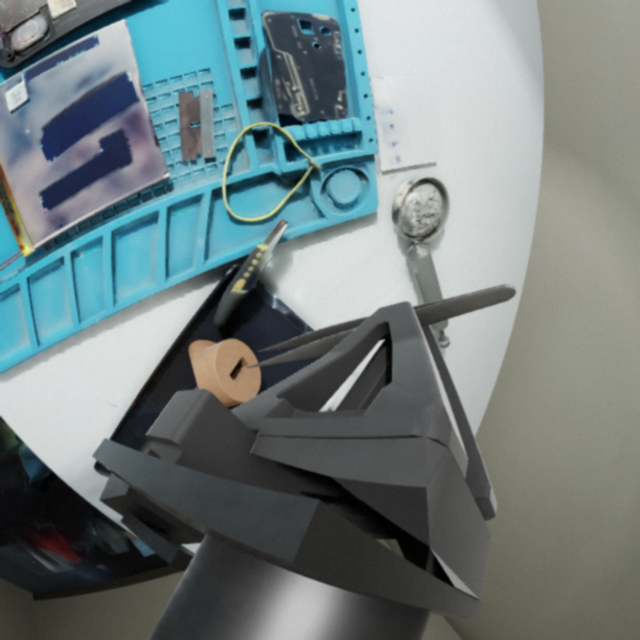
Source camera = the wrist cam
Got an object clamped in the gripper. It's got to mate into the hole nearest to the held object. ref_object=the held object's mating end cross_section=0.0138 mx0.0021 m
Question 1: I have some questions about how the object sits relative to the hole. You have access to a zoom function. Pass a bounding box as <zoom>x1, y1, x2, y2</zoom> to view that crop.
<zoom>200, 270, 360, 430</zoom>
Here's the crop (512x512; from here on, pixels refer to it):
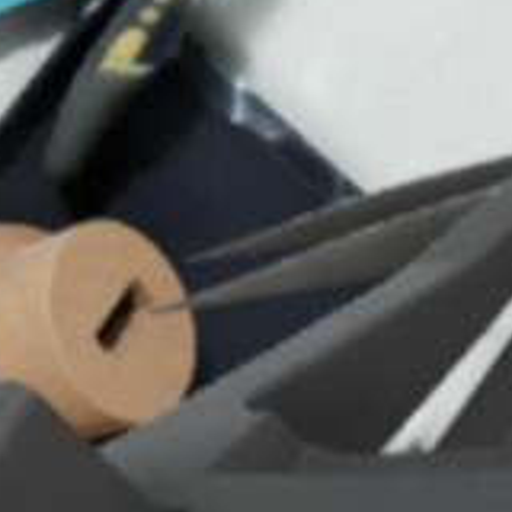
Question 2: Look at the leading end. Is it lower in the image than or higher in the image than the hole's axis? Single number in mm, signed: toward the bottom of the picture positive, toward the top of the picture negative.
-3.2
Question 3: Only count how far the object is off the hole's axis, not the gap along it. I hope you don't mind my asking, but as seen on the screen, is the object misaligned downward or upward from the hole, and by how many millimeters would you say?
Upward, 3.2 mm
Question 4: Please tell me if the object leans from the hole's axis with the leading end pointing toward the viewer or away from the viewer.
Away
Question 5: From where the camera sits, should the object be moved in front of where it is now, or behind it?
behind
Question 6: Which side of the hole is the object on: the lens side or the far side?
the lens side
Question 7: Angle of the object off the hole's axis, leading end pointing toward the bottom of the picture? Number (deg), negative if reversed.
-4
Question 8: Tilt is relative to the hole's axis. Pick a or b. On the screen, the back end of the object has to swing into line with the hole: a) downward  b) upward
b
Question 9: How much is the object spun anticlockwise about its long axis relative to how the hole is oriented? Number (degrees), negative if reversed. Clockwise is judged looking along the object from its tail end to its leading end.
3
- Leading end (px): (166, 286)
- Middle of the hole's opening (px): (126, 319)
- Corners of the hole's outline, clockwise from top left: (135, 275), (156, 303), (117, 366), (93, 336)
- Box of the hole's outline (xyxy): [93, 275, 156, 366]
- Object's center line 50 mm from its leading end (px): (399, 227)
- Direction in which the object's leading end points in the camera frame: [-0.80, 0.24, 0.56]
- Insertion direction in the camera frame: [-0.84, 0.33, 0.43]
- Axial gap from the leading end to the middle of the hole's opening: 18.9 mm
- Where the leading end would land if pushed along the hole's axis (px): (92, 313)
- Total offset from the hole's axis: 8.9 mm
